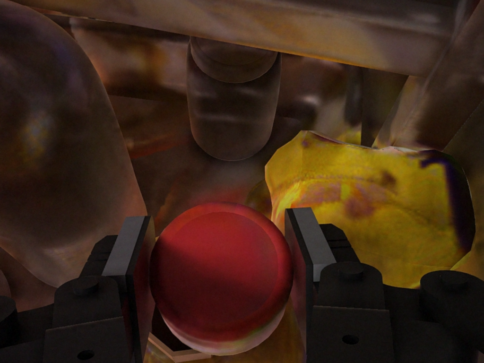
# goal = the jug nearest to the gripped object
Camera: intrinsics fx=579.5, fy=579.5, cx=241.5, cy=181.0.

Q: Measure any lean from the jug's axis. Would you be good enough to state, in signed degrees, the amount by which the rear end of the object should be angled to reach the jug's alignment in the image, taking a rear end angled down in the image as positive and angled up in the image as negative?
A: +2°
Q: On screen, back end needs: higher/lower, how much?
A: Lower, 2°
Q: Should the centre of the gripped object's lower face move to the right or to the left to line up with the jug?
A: Left
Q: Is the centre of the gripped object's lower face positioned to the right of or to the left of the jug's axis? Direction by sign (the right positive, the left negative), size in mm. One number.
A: +11.0
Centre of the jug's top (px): [187, 307]
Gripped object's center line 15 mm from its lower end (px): [222, 273]
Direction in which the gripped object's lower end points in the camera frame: [-0.02, 0.44, 0.90]
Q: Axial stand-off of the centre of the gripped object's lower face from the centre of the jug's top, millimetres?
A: Can't tell exactly when looking along the axis: probably 16 to 36 mm. A look from the side would settle it.
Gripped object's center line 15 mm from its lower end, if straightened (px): [223, 275]
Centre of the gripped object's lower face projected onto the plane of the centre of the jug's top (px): [222, 305]
